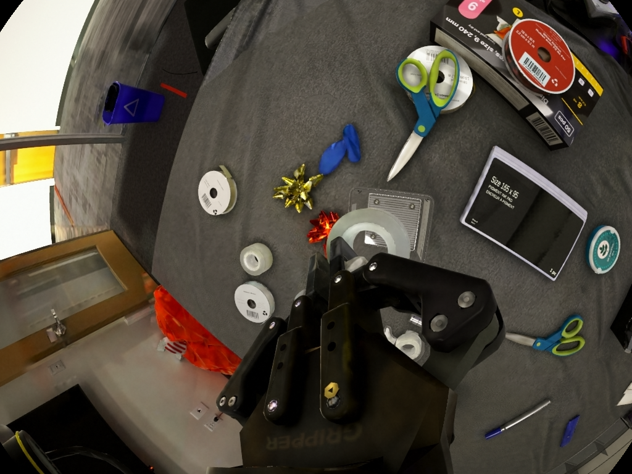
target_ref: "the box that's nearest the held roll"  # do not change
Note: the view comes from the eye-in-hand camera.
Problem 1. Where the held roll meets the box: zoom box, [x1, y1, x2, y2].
[300, 150, 510, 360]
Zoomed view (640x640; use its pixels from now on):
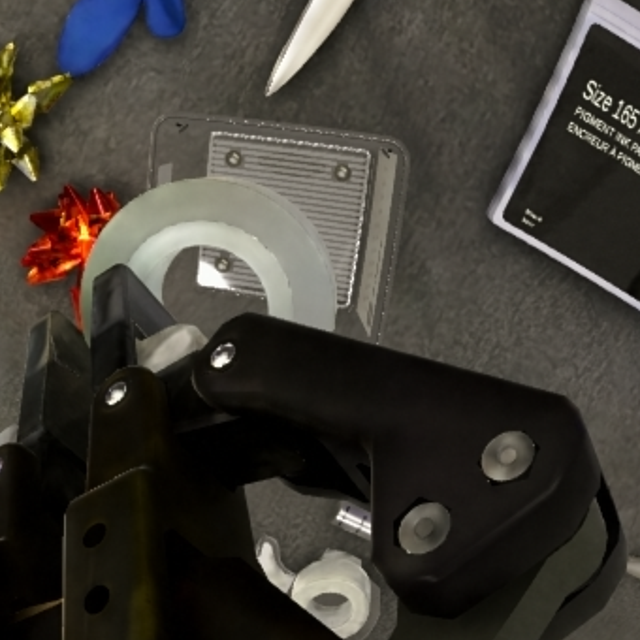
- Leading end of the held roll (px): (219, 295)
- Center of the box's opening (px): (266, 253)
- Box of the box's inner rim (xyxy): [136, 115, 406, 388]
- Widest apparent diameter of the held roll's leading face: 235 px
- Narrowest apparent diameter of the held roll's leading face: 226 px
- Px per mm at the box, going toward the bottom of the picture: 2.6

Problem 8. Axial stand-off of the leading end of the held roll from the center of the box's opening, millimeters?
Can't tell exactly when looking along the axis: about 125 to 156 mm. A side view would settle it.
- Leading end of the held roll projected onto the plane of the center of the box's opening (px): (270, 207)

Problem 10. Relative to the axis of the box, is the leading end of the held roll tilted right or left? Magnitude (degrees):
Right, 1°

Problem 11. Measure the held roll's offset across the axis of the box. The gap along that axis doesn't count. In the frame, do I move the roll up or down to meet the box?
down

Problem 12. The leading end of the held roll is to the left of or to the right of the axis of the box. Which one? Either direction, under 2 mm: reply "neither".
neither

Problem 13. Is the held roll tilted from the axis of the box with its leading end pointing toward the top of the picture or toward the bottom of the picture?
Down

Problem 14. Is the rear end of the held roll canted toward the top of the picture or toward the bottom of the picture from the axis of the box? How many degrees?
Up, 6°
